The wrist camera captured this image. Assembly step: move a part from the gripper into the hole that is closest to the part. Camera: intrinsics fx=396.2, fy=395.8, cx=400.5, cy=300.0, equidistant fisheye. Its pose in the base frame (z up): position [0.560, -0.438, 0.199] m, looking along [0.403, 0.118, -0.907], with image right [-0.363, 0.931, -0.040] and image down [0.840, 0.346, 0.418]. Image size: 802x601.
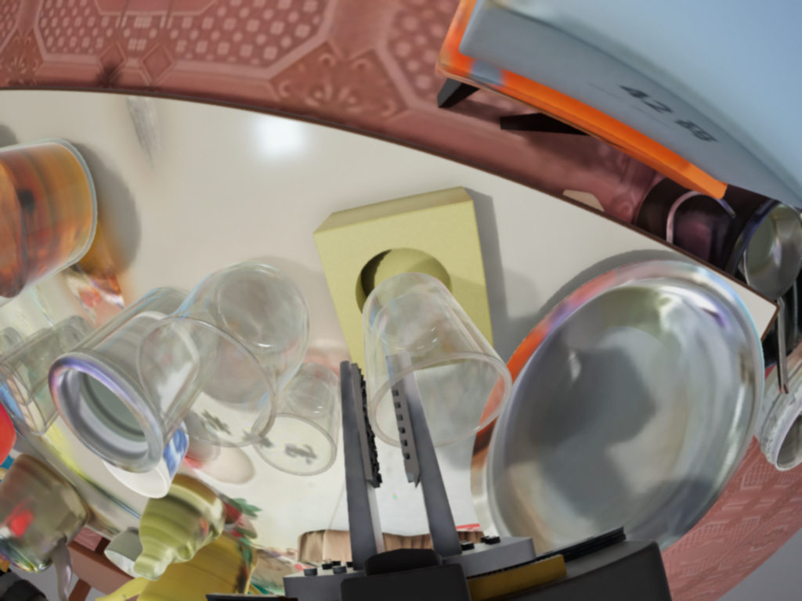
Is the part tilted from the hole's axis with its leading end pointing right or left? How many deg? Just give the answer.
Left, 15°
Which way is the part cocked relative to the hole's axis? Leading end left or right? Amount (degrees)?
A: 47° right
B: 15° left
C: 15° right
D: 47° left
B
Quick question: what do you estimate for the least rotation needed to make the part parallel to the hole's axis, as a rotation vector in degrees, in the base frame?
[18, -5, 0]
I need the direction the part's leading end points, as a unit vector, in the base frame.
[-0.09, -0.30, -0.95]
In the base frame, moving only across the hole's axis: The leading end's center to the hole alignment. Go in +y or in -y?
-y
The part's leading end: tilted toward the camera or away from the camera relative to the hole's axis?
Toward
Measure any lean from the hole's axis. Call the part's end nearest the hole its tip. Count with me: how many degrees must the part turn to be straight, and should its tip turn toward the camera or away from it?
11 degrees, away from the camera.
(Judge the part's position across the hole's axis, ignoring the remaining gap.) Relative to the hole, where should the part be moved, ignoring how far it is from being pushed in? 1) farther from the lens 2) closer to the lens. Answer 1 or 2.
2
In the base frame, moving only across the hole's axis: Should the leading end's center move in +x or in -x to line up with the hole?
-x
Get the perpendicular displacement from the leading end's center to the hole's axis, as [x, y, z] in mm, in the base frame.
[-2.8, -2.5, 0.0]
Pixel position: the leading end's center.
[406, 308]
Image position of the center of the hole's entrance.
[403, 294]
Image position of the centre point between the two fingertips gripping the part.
[377, 372]
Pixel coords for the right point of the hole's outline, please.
[452, 297]
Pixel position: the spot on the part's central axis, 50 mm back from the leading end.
[439, 398]
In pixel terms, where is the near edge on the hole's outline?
[407, 247]
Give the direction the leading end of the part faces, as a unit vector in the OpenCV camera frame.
[-0.21, -0.58, 0.79]
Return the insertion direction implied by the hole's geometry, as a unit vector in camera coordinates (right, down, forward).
[0.04, -0.42, 0.91]
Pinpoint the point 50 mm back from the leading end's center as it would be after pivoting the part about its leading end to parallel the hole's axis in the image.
[402, 378]
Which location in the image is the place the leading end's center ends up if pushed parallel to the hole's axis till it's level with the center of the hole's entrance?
[406, 301]
